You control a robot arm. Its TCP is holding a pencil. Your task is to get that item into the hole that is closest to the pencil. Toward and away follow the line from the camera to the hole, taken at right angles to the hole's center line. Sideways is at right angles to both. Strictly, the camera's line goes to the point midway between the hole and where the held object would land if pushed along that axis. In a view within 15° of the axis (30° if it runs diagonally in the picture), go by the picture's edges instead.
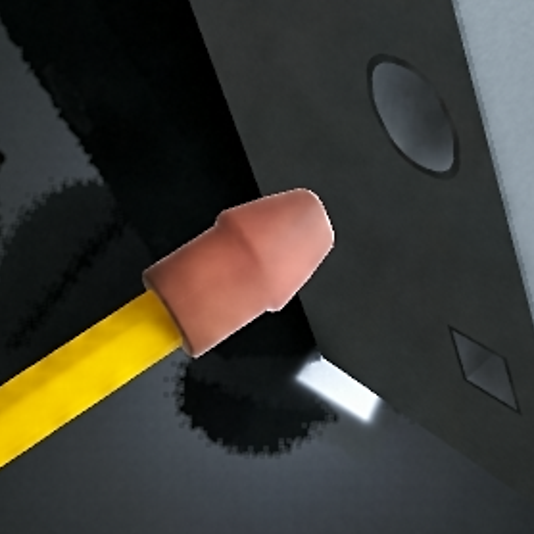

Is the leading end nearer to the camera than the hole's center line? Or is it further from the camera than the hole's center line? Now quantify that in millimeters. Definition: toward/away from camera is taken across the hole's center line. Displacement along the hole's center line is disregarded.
Nearer, 2.7 mm

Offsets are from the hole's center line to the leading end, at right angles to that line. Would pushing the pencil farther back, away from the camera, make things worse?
No

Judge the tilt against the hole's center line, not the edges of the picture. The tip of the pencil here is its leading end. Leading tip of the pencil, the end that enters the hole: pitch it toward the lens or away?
Away

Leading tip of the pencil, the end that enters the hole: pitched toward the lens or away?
Toward the lens

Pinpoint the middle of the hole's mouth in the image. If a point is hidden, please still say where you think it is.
[412, 117]

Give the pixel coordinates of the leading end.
[321, 214]

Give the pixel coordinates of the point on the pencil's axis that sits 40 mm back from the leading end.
[32, 405]

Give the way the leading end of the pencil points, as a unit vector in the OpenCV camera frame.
[0.82, -0.48, 0.32]

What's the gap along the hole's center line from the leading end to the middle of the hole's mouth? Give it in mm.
20.0 mm

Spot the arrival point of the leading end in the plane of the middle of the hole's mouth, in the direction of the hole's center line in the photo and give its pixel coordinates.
[433, 129]

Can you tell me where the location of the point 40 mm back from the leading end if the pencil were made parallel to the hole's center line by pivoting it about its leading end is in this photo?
[45, 422]
